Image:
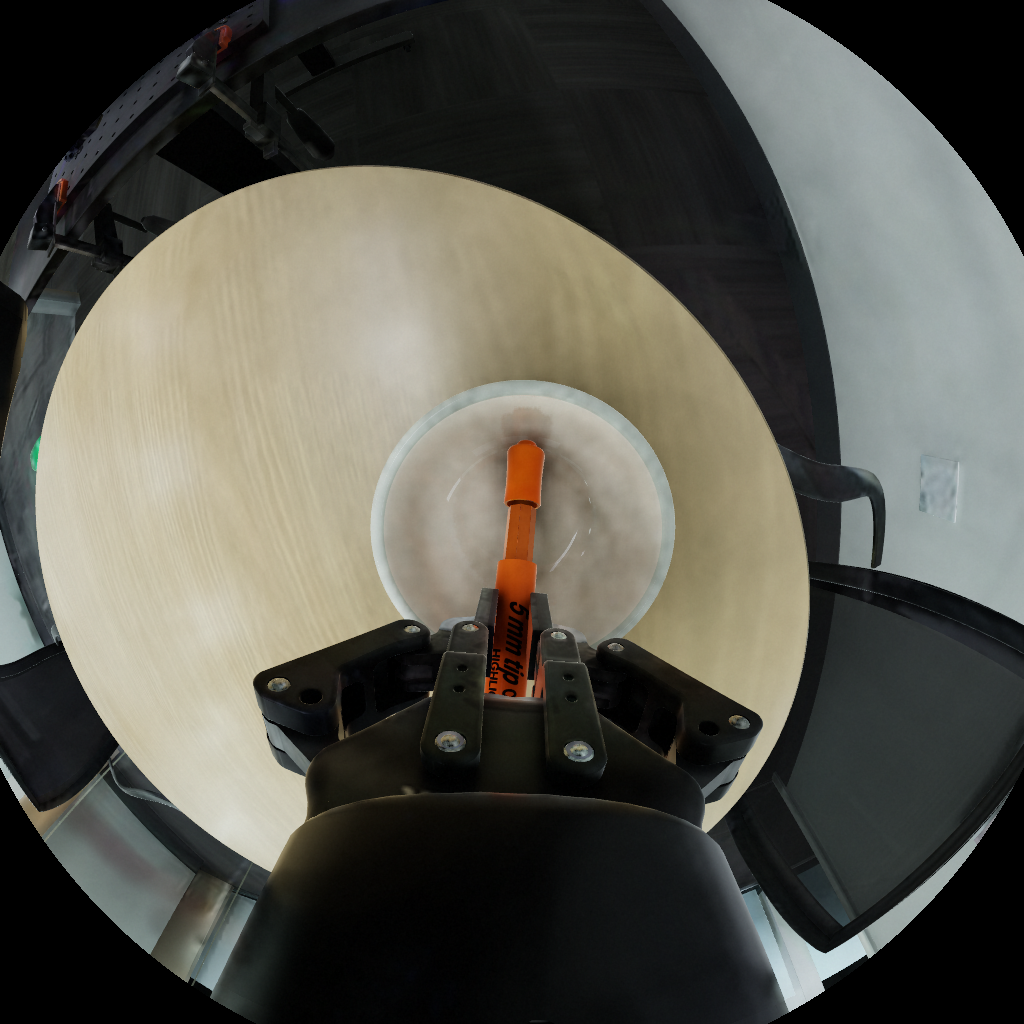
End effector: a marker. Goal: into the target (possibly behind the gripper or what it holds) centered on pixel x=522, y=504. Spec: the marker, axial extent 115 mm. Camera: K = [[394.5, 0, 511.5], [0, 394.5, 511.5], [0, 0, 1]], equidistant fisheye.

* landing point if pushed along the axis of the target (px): x=522, y=504
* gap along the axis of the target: 2.5 mm
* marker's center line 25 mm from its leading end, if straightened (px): x=518, y=561
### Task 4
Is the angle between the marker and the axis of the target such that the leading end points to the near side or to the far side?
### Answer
far side
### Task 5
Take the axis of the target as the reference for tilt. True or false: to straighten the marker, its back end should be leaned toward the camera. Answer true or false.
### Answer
false
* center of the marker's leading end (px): x=522, y=509
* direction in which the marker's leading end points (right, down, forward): [0.09, -0.92, 0.39]
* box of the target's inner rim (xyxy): [506, 499, 537, 509]
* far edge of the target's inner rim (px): x=521, y=509
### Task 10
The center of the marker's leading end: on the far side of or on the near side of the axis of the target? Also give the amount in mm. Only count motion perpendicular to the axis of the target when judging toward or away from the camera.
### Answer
0.2 mm to the near side
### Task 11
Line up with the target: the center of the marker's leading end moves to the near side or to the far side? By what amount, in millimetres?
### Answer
0.2 mm to the far side
